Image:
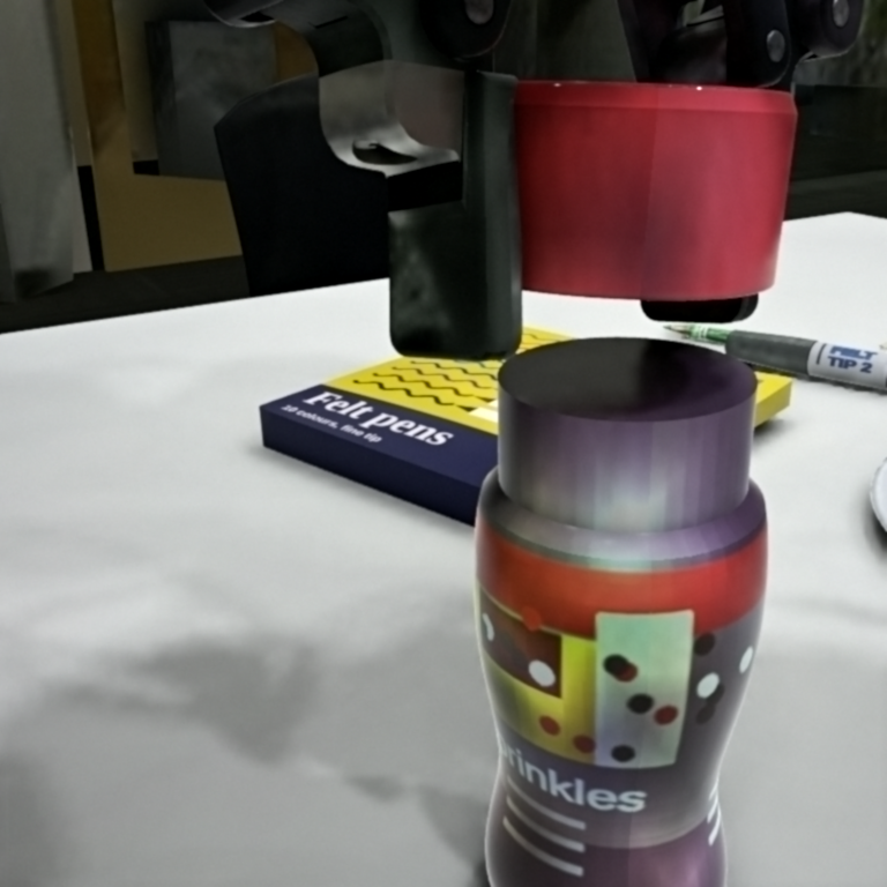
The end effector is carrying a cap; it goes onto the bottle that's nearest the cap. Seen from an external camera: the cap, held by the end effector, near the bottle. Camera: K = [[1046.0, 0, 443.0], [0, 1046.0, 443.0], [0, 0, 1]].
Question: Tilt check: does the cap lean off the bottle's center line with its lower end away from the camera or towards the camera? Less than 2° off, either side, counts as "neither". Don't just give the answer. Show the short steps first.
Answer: If it were straight, the cap would be seen about 77° from end-on
It's seen about 82° from end-on
Its rear end leans 82 - 77 = 5° away from the camera, so its lower end points towards the camera
Answer: towards
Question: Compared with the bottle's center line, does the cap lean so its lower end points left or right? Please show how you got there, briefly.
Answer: Lower end at (606, 272)
20 mm back along its center line: (617, 139)
If it were straight, that would be at (611, 140)
The difference has a component of 5.4 px right
At about 6.76 px/mm, that's 5.4 / 6.76 = 0.8 mm
Its rear end leans asin(0.8 / 20) = 2° that way, so its lower end points left
Answer: left
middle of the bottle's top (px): (625, 373)
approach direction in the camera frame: [0.02, 0.93, 0.38]
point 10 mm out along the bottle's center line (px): (628, 313)
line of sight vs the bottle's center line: 72°
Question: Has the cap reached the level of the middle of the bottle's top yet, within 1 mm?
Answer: no
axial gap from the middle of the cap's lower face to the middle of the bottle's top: 16.7 mm
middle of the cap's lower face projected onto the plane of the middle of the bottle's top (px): (602, 374)
